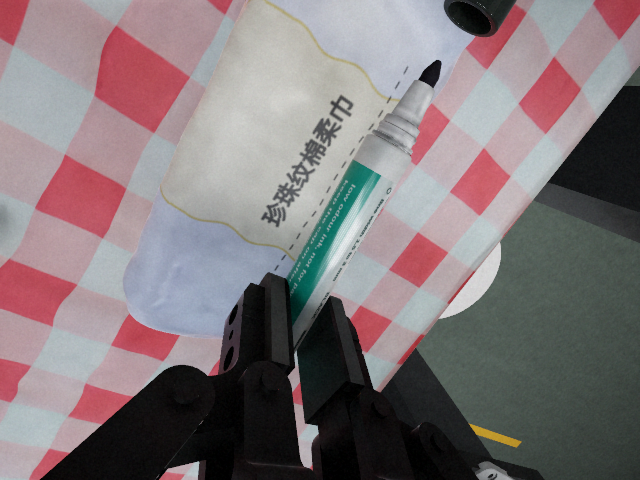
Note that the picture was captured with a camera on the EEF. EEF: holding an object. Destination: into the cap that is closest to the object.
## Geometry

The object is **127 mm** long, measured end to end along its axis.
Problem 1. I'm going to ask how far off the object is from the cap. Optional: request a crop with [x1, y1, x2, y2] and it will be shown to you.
[340, 0, 560, 220]
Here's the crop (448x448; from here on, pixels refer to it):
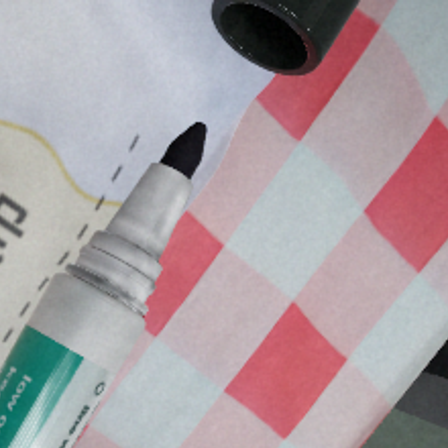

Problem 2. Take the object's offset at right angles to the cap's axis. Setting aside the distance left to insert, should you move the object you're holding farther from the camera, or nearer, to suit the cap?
Nearer

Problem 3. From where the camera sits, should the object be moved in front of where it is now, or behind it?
in front

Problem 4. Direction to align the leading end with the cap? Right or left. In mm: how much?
Right, 0.5 mm

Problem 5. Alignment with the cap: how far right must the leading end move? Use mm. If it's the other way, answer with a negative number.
0.5

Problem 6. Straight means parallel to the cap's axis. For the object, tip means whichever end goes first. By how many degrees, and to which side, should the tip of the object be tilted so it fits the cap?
3.1° to the right

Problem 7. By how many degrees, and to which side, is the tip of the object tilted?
3.1° to the left
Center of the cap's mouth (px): [263, 37]
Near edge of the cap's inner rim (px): [277, 16]
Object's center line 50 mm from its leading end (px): [22, 431]
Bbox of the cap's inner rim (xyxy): [221, 3, 306, 68]
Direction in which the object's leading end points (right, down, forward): [0.48, -0.84, -0.24]
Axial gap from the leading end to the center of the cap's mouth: 11.5 mm
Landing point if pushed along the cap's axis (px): [253, 45]
